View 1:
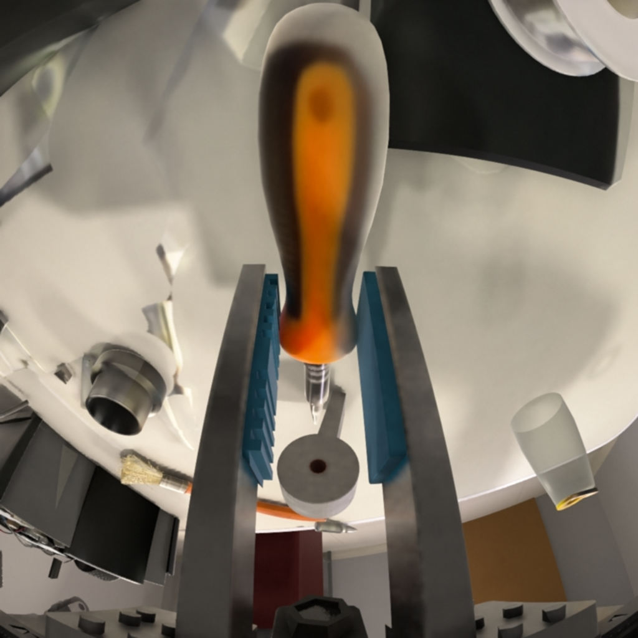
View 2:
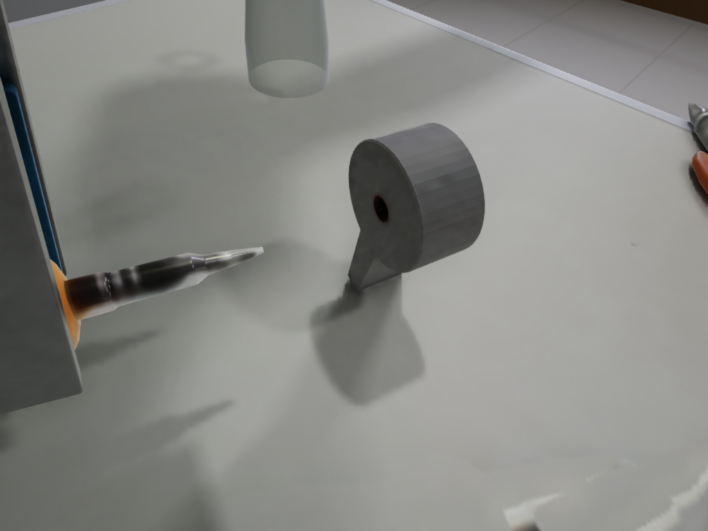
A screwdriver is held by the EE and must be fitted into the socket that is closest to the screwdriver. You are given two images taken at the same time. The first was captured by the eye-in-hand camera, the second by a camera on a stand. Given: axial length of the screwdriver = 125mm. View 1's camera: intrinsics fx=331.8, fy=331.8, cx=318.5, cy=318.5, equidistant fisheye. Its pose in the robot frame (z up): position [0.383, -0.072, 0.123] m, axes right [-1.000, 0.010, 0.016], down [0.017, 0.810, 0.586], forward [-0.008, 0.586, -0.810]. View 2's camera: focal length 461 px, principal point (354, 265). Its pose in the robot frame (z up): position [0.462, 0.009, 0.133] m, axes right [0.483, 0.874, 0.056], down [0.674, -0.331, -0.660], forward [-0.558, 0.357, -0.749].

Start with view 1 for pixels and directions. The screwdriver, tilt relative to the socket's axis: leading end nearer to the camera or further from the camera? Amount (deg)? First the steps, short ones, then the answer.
Leading end at (316, 422)
50 mm back along its center line: (318, 322)
If it were straight, that would be at (313, 314)
The difference has a component of 7.0 px nearer to the camera
At about 2.13 px/mm, that's 7.0 / 2.13 = 3.3 mm
Its tail end leans asin(3.3 / 50) = 4° that way, so its leading end points further from the camera
Answer: further, 4°
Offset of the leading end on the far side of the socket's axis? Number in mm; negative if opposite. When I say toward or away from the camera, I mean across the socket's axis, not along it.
-0.1
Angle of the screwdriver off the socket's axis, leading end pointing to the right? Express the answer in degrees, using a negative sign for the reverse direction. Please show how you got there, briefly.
Leading end at (316, 422)
50 mm back along its center line: (318, 322)
If it were straight, that would be at (313, 314)
The difference has a component of 4.8 px to the right
At about 3.64 px/mm, that's 4.8 / 3.64 = 1.3 mm
Its tail end leans asin(1.3 / 50) = 1° that way, so its leading end points to the left
Answer: -1
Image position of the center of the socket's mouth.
(318, 466)
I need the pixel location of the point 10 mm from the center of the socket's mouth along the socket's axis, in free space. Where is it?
(317, 455)
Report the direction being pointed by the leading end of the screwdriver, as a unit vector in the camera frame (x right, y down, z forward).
[-0.02, 0.77, 0.64]
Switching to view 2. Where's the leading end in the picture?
(262, 249)
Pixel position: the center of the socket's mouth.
(380, 209)
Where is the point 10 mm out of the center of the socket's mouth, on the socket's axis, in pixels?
(349, 219)
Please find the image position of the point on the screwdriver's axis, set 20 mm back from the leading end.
(180, 271)
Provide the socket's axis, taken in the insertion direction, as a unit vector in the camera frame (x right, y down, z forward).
[0.87, -0.33, 0.36]
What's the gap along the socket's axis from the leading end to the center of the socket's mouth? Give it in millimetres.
35.0 mm
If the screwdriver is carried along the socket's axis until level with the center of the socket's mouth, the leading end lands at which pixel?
(381, 209)
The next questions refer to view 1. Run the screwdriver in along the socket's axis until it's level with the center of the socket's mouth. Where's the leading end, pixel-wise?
(317, 466)
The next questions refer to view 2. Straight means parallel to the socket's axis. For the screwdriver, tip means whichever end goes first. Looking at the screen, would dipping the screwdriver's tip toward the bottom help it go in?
No
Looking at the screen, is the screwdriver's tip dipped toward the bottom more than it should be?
Yes
